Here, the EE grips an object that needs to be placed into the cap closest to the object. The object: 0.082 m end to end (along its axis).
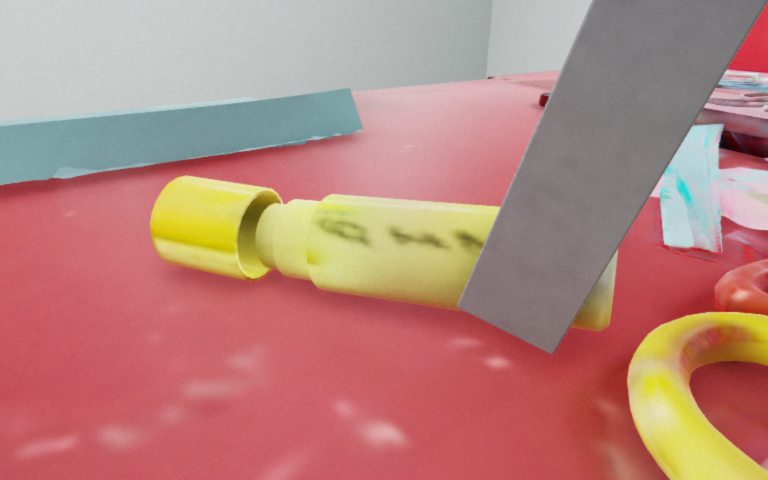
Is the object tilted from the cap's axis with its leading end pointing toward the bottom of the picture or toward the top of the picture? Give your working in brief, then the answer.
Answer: Leading end at (274, 236)
50 mm back along its center line: (461, 257)
If it were straight, that would be at (461, 270)
The difference has a component of 12.8 px toward the top of the picture
At about 4.34 px/mm, that's 12.8 / 4.34 = 2.9 mm
Its tail end leans asin(2.9 / 50) = 3° that way, so its leading end points toward the bottom of the picture
So: Down

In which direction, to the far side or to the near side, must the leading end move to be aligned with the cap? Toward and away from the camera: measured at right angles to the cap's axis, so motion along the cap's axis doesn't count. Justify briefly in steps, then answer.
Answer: Leading end at (274, 236), cap at (261, 234)
Gap along the axis ≈ 1.2 mm
Pushed straight in, it lands at (270, 235)
Its miss has a component of 8.9 px to the far side
Scale that way ≈ 2.02 px/mm
Offset = 8.9 / 2.02 = 4.4 mm
So: Near side

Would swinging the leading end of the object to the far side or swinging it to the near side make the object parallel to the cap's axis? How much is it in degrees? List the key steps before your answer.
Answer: Leading end at (274, 236)
50 mm back along its center line: (461, 257)
If it were straight, that would be at (461, 270)
The difference has a component of 2.2 px to the near side
At about 0.8 px/mm, that's 2.2 / 0.8 = 2.8 mm
Its tail end leans asin(2.8 / 50) = 3° that way, so its leading end points to the far side
So: 3 deg to the near side

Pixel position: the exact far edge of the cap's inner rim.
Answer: (282, 238)

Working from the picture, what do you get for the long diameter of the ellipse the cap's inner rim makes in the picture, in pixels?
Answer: 83

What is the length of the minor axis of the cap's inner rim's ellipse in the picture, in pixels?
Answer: 44

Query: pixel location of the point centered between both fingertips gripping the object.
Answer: (523, 285)

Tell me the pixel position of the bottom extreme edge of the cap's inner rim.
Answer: (253, 276)

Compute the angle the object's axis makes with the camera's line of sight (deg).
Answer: 57

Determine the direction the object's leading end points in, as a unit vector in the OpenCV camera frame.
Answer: [-0.92, -0.10, 0.37]

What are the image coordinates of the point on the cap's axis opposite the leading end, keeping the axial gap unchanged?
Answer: (265, 235)

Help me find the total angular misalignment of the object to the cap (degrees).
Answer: 5
